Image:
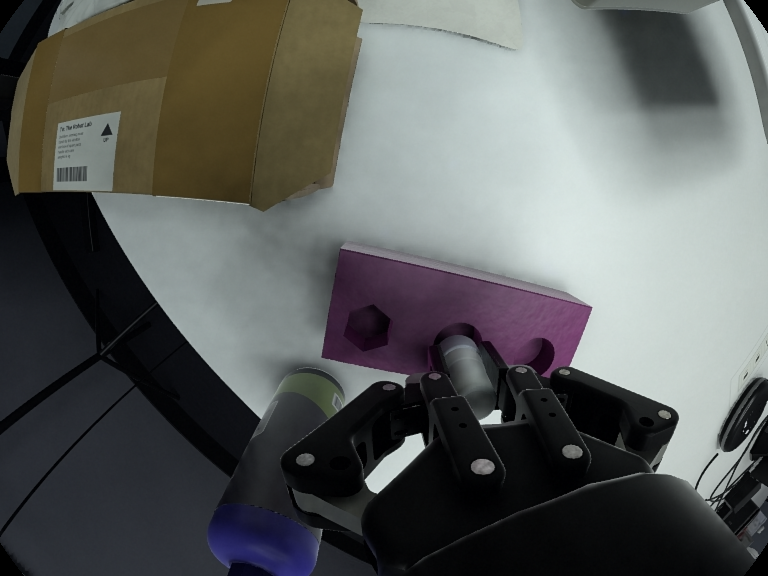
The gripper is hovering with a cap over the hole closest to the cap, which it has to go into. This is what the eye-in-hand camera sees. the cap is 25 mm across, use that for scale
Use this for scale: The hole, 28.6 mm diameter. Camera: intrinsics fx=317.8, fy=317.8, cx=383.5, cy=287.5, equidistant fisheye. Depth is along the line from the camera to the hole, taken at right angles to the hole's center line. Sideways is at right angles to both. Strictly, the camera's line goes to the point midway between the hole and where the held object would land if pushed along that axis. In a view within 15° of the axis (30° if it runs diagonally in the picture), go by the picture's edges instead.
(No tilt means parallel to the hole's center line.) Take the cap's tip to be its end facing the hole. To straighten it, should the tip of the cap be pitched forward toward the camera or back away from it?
The tip should be pitched forward toward the camera.
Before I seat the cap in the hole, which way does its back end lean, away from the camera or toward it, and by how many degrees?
Toward the camera, by 2.8 degrees.
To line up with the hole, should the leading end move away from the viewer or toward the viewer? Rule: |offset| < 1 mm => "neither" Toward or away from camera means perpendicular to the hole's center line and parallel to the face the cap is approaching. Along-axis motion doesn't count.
toward
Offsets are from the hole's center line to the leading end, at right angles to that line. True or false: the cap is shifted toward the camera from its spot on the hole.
False
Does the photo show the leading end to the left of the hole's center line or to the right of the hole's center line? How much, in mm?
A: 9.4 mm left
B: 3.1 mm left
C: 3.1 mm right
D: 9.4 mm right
B
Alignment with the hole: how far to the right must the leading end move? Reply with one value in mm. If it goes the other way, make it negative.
3.1
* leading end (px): (456, 355)
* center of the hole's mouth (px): (458, 346)
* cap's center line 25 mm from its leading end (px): (464, 376)
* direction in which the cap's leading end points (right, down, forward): [0.03, -0.22, 0.97]
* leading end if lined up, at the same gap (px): (458, 346)
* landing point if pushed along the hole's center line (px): (455, 354)
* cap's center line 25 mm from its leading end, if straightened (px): (465, 378)
